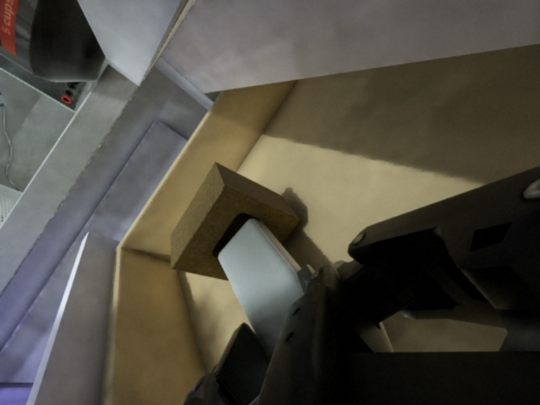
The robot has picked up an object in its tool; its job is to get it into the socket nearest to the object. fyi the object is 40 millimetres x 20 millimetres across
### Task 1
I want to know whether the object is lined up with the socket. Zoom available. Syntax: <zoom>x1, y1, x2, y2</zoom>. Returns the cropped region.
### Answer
<zoom>140, 170, 340, 370</zoom>
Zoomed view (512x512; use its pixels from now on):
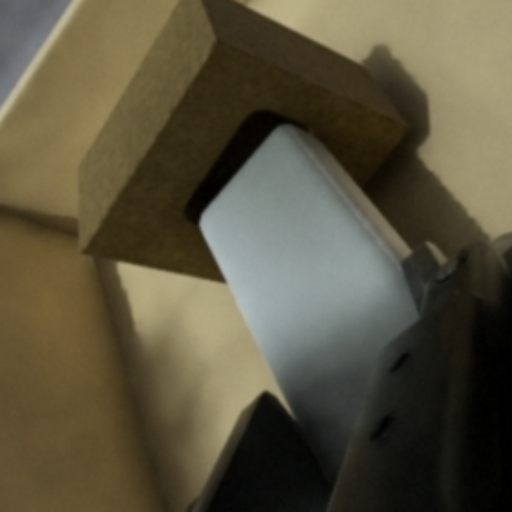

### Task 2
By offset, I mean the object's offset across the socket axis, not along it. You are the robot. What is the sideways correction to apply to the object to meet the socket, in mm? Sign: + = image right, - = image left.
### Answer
-2.1 mm

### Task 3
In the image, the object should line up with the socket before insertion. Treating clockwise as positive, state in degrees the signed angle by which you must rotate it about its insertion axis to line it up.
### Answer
-11°

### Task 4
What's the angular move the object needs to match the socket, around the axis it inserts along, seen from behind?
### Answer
11 degrees counterclockwise

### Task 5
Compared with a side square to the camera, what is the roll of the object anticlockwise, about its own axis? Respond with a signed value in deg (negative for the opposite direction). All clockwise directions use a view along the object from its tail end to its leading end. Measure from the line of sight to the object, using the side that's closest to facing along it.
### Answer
22

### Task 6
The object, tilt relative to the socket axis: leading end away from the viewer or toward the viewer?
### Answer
Toward

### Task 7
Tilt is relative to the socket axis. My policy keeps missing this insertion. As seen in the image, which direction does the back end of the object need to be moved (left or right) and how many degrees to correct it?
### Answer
Left, 9 degrees

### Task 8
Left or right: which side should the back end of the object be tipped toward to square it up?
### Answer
Left

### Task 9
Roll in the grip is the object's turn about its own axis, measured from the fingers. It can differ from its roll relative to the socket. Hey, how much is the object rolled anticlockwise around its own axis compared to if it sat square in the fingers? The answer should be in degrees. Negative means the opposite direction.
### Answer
9

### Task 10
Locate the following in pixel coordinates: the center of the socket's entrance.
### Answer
x=248, y=174

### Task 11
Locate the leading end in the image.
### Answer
x=257, y=177

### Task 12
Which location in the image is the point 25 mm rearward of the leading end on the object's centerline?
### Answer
x=295, y=236

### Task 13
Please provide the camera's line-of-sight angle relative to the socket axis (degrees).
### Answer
42

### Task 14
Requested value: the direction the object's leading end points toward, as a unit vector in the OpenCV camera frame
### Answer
[-0.49, -0.50, 0.72]

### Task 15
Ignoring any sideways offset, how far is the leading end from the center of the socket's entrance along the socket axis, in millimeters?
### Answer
2.5 mm

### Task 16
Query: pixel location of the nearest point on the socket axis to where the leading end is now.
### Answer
x=250, y=180

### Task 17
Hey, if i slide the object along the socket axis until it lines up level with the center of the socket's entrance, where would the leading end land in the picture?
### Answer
x=255, y=172

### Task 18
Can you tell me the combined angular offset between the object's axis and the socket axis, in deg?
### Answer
10
